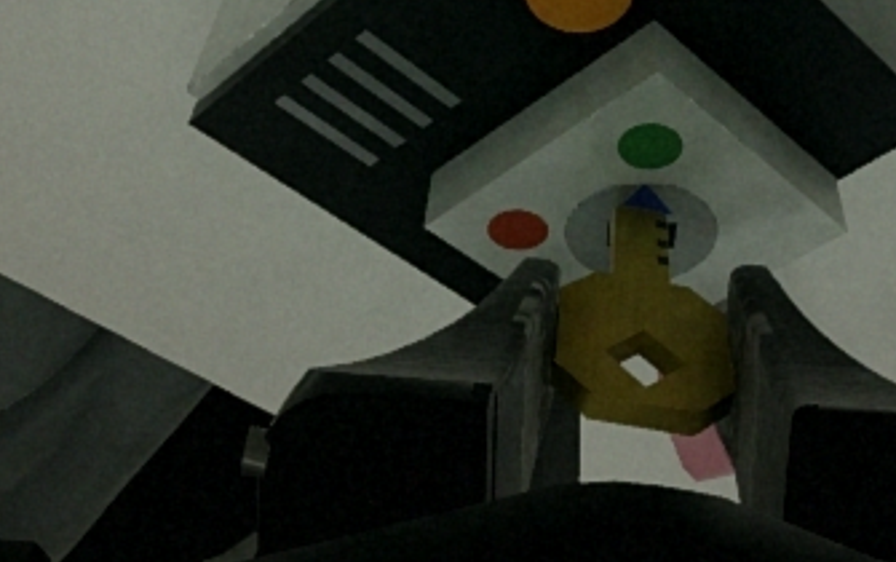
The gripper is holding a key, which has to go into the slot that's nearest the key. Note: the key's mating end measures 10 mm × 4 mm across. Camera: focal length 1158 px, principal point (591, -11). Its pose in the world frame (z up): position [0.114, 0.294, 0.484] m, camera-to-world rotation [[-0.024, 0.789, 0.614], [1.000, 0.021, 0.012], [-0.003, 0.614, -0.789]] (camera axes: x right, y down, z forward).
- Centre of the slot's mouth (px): (641, 235)
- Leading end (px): (638, 211)
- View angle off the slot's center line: 50 deg
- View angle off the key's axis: 33 deg
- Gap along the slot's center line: 1.1 mm
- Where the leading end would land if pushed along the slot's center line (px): (638, 206)
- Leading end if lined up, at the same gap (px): (641, 239)
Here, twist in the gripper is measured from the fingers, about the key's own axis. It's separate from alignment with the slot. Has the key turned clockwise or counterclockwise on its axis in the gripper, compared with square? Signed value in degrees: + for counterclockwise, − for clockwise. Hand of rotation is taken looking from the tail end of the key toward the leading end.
-9
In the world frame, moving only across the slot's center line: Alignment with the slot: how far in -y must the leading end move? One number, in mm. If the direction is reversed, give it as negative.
-1.0
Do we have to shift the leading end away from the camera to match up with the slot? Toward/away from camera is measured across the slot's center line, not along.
Yes
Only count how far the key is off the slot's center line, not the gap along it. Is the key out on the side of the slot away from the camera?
No
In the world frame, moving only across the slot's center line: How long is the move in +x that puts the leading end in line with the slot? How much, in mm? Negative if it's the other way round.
8.1
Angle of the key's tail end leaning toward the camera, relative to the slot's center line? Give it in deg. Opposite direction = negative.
16
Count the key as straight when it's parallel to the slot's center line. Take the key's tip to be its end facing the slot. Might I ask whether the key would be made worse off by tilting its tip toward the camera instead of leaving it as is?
No
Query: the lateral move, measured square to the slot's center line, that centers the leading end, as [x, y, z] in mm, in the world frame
[8.1, 1.0, 0.0]
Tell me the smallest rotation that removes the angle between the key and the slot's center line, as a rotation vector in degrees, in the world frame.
[-2, 16, 0]
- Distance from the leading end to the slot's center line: 8.2 mm
